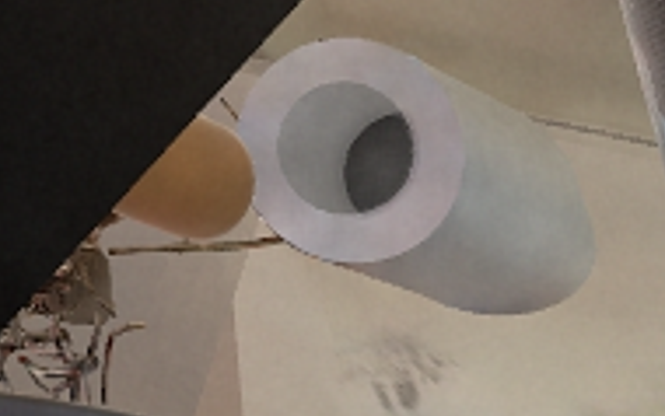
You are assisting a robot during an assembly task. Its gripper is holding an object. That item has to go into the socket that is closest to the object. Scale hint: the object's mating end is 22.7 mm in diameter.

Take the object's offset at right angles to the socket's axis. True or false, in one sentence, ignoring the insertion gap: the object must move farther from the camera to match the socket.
False, it must not move farther from the camera.

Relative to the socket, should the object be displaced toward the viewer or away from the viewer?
Toward the viewer

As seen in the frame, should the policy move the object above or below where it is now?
Above

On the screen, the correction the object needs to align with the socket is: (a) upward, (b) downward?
(a) upward

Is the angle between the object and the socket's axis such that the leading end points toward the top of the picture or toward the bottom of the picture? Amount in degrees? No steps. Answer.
2.4 degrees down
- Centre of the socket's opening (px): (342, 147)
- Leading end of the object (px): (206, 183)
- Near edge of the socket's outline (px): (410, 172)
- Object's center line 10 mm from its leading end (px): (174, 169)
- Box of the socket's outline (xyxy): [277, 81, 413, 214]
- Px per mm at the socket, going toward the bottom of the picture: 5.1
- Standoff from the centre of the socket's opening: 33.5 mm
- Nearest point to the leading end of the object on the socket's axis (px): (249, 107)
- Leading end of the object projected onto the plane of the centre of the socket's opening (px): (301, 218)
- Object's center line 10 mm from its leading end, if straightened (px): (175, 172)
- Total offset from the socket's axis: 16.3 mm
